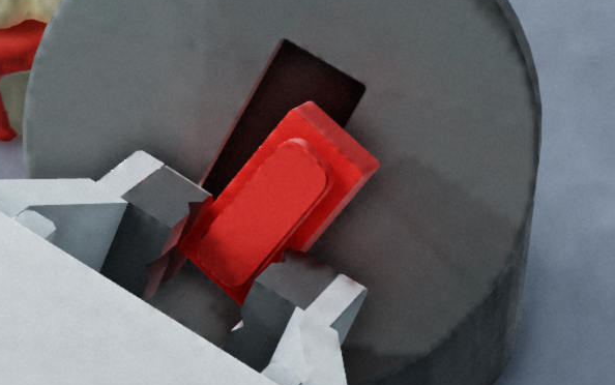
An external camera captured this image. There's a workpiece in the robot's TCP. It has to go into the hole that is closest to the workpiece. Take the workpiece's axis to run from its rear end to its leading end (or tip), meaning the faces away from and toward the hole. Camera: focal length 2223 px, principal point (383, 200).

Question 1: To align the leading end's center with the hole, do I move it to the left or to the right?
left
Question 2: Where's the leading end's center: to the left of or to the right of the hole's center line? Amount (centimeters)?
0.23 cm right
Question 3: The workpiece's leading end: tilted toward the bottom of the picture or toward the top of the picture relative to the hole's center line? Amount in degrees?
2° up
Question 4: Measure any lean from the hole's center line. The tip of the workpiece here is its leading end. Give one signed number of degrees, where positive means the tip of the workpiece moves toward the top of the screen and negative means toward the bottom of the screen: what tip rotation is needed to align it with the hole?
-2
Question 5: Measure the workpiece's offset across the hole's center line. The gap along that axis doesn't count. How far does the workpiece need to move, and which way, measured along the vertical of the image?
8.8 mm toward the top
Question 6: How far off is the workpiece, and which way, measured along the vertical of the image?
8.8 mm toward the bottom
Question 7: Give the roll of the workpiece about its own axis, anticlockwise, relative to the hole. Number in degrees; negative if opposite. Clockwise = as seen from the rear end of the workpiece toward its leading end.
-11
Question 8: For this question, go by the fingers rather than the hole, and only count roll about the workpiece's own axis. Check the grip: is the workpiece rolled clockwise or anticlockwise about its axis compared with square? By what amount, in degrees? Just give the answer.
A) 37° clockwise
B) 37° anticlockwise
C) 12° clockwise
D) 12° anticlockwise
C
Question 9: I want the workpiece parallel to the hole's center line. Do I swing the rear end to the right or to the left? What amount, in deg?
10° right
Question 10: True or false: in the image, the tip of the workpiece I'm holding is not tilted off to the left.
True
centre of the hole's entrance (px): (277, 143)
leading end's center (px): (287, 200)
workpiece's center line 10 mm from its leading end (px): (269, 211)
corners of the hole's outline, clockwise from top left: (281, 36), (367, 86), (274, 249), (189, 200)
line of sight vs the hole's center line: 10°
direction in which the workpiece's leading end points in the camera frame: [0.26, -0.18, 0.95]
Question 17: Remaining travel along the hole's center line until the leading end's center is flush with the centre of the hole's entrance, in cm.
Unclear from nearly end-on: probably 0.00 to 1.40 cm. A look from the side would help.
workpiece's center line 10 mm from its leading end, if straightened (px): (279, 209)
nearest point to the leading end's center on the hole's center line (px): (273, 147)
